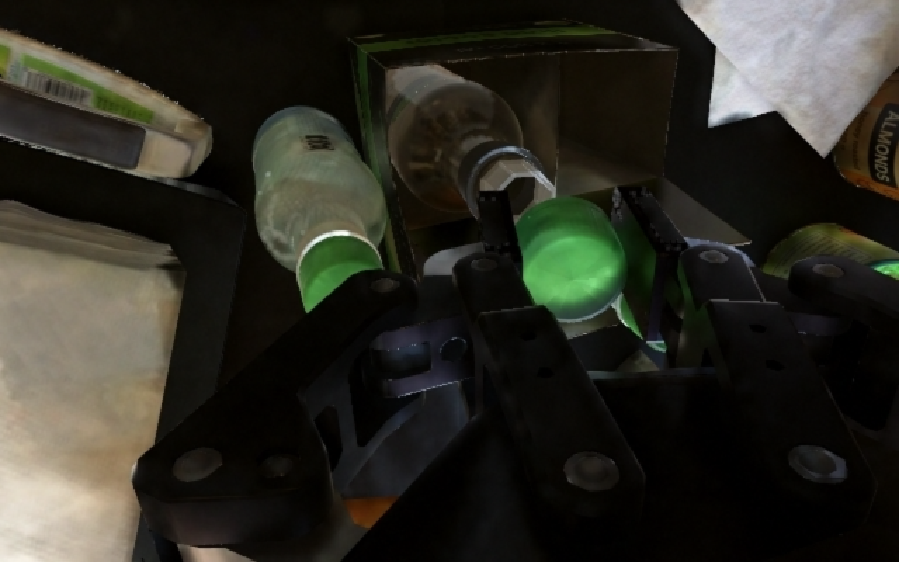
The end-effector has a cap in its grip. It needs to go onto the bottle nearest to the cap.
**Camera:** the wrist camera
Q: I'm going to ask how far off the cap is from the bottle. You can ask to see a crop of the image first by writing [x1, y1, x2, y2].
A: [450, 120, 680, 350]
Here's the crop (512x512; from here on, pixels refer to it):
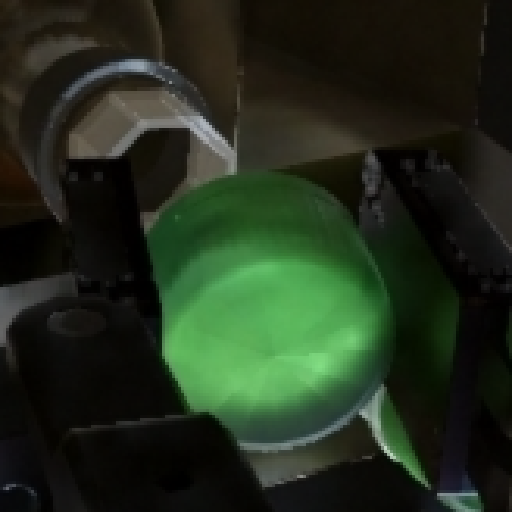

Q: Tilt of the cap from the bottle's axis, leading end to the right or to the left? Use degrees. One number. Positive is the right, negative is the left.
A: 14

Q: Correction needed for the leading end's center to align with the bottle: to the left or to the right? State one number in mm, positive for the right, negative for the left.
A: 3.4

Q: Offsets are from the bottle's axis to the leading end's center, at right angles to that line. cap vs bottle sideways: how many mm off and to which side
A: 3.4 mm, left

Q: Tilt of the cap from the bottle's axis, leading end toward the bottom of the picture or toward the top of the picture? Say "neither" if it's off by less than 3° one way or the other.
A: Up

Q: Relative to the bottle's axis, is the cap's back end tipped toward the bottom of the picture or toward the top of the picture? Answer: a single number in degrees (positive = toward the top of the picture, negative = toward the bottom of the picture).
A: -7

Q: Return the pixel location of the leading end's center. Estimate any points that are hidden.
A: (248, 275)

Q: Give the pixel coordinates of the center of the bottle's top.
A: (167, 188)

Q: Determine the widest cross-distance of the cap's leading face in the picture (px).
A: 235

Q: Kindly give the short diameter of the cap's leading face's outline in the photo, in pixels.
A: 199

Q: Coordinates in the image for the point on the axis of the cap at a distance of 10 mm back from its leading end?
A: (263, 321)

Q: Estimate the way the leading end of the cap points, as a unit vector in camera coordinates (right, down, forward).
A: [-0.02, -0.53, 0.85]

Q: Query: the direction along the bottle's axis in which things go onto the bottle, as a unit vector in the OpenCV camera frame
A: [-0.26, -0.41, 0.87]

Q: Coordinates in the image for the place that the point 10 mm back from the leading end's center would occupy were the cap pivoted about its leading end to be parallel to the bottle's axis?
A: (287, 310)

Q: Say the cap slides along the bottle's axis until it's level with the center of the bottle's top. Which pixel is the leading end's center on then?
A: (143, 181)
